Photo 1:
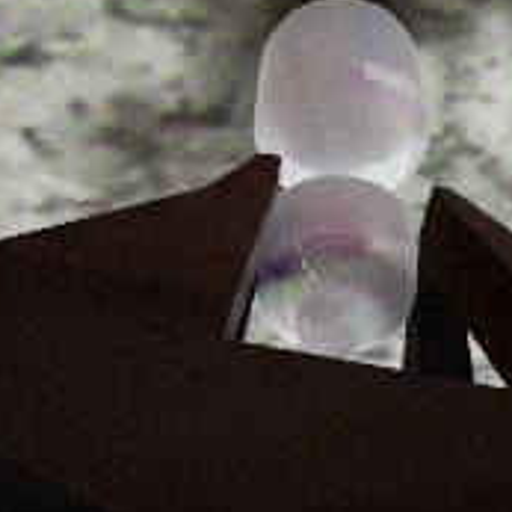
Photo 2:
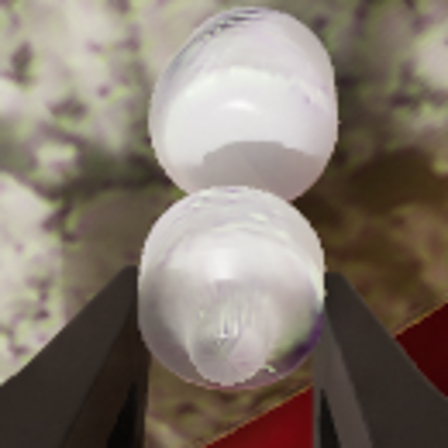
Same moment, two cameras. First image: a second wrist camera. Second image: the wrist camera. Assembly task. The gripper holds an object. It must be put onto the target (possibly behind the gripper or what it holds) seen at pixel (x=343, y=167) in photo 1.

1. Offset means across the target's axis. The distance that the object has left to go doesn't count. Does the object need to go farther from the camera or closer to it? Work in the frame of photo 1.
Farther from the camera, by 7 mm.

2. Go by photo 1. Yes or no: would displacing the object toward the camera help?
No

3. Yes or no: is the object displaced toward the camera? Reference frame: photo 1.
Yes

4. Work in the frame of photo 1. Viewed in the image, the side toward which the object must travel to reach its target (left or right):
Right

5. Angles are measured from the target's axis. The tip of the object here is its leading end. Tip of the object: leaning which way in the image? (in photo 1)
Right

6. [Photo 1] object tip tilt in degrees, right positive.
4
